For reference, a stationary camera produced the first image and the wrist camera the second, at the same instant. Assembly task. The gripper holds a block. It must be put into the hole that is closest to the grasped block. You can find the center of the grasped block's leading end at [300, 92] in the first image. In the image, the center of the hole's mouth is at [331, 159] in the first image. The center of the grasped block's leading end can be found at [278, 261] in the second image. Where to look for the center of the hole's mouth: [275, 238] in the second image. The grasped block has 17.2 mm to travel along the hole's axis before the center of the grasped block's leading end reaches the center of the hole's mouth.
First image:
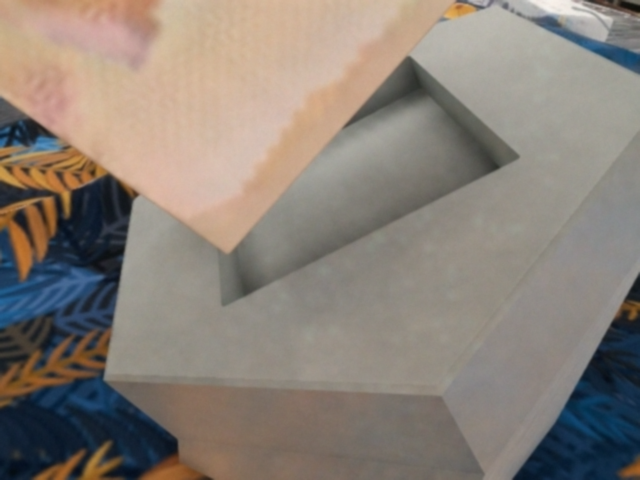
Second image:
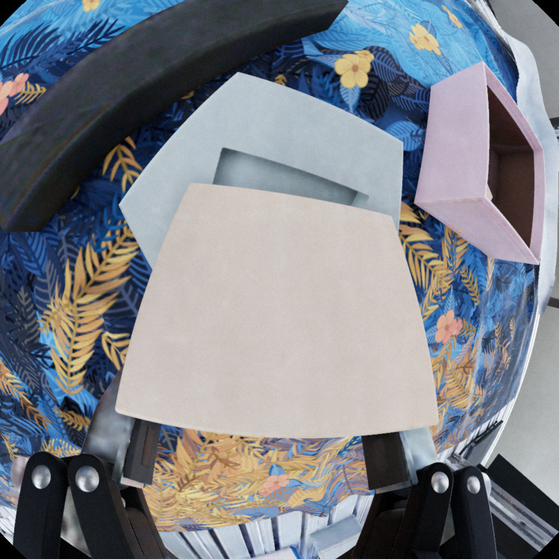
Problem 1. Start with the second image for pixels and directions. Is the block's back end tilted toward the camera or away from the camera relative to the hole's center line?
away

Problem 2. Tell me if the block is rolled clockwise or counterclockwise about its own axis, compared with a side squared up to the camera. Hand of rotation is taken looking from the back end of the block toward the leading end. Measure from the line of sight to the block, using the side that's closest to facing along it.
clockwise

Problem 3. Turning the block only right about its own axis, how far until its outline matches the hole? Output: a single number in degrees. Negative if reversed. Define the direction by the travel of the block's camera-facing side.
+11

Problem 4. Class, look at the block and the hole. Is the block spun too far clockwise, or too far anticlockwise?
anticlockwise

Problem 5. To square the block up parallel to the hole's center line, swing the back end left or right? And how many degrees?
11° right

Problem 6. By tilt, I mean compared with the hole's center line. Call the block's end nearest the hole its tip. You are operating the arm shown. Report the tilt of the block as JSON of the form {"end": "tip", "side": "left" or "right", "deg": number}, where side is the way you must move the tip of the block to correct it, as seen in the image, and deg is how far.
{"end": "tip", "side": "left", "deg": 11}

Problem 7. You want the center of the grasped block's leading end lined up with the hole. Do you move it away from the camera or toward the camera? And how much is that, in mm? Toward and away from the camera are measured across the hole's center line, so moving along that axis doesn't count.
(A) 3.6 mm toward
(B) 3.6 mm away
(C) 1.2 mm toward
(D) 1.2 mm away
D

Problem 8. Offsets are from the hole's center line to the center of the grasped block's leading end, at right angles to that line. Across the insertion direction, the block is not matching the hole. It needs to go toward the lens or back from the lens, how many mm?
Back from the lens, 1.2 mm.
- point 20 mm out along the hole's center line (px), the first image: [292, 85]
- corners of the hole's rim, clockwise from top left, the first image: [211, 161], [409, 55], [521, 157], [221, 308]
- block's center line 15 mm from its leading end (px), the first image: [247, 40]
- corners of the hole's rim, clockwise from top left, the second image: [222, 146], [369, 196], [310, 302], [191, 280]
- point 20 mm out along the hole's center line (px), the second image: [281, 268]
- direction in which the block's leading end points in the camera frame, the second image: [0.04, -0.82, 0.56]
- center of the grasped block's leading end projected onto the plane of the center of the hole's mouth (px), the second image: [273, 236]
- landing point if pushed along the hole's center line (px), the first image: [333, 156]

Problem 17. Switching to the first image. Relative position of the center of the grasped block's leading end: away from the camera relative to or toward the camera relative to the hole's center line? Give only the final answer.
away

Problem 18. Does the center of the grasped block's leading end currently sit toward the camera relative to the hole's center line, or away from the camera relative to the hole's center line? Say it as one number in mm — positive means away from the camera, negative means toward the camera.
+1.1

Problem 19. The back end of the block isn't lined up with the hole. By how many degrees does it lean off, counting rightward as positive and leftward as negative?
-18°
